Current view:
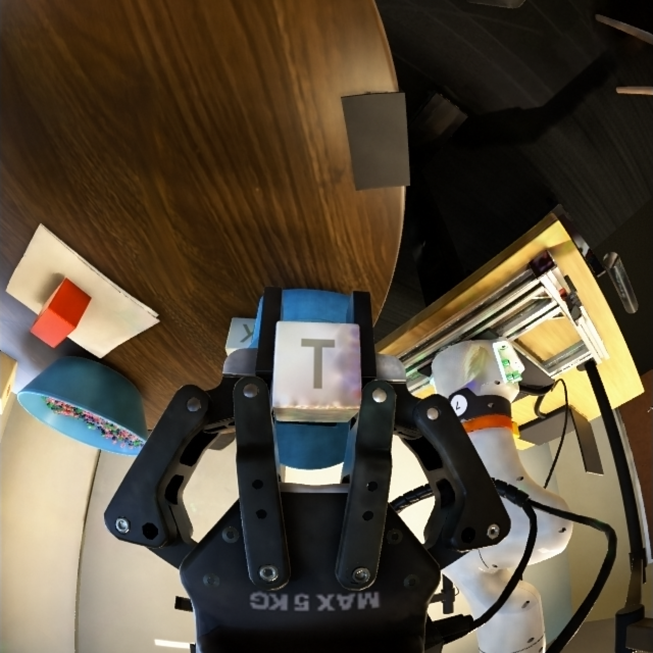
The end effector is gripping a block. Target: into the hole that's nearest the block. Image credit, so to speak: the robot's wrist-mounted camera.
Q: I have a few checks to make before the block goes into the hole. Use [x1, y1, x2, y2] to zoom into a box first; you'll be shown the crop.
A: [230, 320, 380, 470]
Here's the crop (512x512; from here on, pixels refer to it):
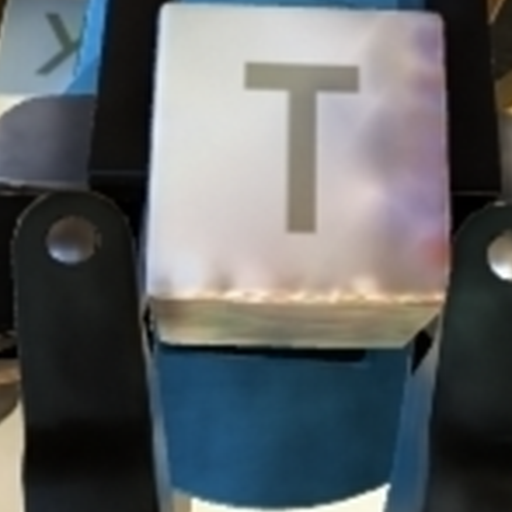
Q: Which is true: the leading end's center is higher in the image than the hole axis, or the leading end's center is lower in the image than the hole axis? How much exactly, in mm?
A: Higher, 2.2 mm
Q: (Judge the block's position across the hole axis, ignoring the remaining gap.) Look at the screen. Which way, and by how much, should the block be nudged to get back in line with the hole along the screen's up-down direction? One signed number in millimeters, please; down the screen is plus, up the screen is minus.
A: +2.2 mm
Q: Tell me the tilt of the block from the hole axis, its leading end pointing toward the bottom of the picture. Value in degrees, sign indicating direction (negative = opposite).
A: +10.2
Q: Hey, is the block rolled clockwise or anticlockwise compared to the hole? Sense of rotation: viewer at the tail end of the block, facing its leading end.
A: Anticlockwise
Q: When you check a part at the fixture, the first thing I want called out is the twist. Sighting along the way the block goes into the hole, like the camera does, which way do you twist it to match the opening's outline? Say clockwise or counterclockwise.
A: clockwise
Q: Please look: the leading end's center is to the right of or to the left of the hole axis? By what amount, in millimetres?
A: Right, 0.6 mm
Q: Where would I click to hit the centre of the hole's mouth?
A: [274, 248]
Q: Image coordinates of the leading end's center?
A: [284, 222]
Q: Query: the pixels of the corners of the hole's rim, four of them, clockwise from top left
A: [173, 127], [389, 144], [376, 368], [155, 353]
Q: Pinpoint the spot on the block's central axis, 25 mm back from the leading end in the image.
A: [295, 162]
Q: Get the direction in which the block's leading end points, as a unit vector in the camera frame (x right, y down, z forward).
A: [-0.08, 0.41, 0.91]
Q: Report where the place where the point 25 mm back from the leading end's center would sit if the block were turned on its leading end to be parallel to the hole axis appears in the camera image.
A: [293, 206]
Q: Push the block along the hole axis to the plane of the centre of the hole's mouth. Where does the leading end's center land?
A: [278, 233]
